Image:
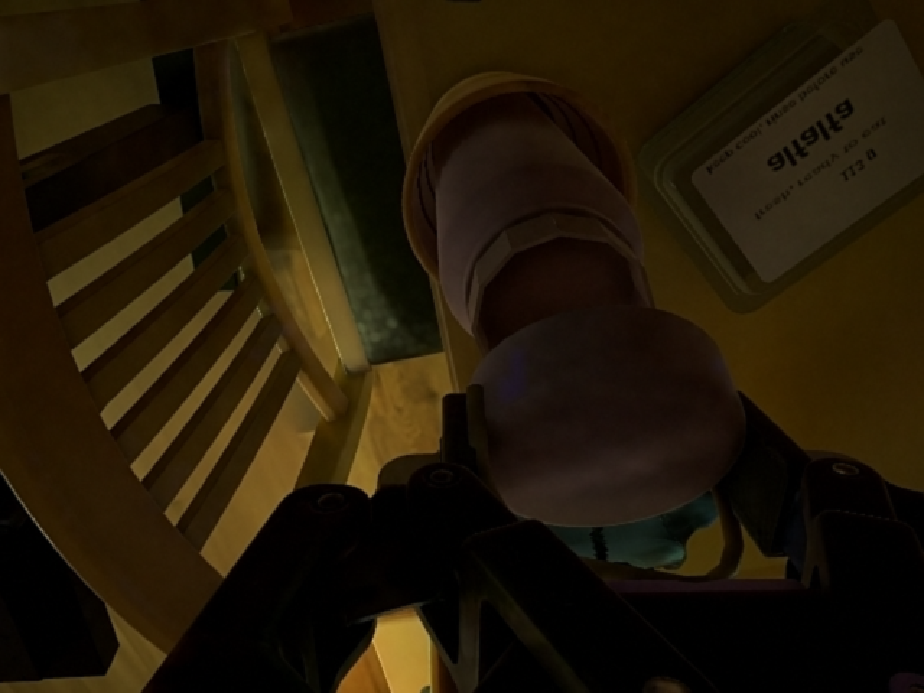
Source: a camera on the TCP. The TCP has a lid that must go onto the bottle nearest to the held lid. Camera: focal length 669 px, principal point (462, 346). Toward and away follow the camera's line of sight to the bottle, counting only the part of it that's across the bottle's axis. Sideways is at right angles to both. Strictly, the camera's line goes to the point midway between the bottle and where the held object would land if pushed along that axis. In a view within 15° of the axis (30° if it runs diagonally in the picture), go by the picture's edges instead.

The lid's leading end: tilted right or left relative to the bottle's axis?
right
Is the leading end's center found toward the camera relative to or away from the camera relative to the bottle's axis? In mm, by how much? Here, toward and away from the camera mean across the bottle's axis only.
toward, 0.6 mm
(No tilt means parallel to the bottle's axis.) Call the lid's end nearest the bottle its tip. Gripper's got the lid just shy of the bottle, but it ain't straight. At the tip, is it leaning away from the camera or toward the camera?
Toward
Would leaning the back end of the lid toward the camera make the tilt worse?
No
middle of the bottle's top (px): (563, 319)
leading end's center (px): (593, 395)
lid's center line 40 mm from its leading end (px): (626, 557)
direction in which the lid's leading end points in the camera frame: [-0.03, -0.73, 0.68]
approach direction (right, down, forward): [-0.05, -0.47, 0.88]
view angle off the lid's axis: 53°
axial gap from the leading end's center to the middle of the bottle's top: 41.1 mm
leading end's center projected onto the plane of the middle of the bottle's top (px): (561, 318)
